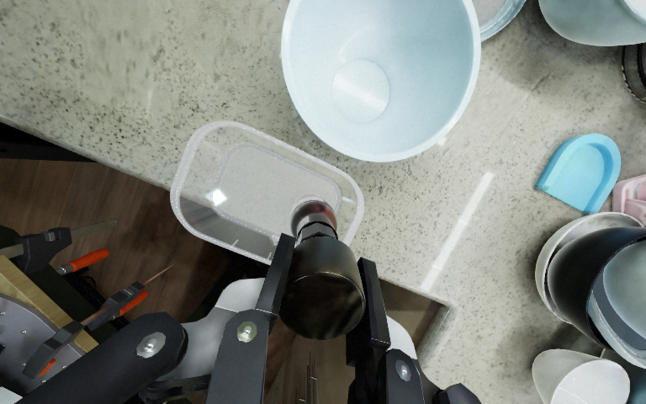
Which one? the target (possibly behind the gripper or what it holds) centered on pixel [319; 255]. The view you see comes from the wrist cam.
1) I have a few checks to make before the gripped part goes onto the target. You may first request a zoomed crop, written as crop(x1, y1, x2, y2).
crop(270, 190, 400, 320)
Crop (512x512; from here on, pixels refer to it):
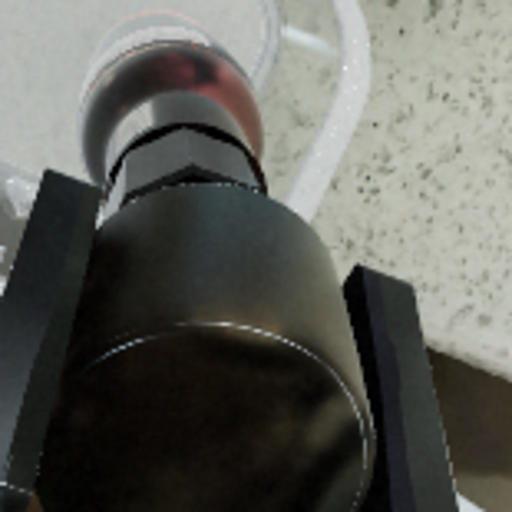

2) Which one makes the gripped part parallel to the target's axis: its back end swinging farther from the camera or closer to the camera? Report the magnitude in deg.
Closer, 10°

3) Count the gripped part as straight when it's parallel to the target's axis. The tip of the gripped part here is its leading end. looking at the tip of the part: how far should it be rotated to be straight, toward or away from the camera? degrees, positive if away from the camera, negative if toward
+10°

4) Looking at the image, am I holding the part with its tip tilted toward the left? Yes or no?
No

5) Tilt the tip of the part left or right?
Left

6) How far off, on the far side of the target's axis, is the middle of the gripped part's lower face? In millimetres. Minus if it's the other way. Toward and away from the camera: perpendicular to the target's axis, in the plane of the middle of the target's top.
-3.1

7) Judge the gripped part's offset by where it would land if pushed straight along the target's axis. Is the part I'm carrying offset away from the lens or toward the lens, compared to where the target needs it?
It's offset toward the lens.
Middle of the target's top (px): (193,256)
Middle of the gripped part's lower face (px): (204,302)
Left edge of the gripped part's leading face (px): (70,317)
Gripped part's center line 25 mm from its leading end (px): (202,468)
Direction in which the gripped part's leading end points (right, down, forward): [0.00, -0.33, 0.95]
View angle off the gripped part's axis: 37°
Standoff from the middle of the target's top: 21.0 mm
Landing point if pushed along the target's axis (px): (193,237)
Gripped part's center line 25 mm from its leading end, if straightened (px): (225,426)
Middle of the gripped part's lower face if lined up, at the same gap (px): (204,325)
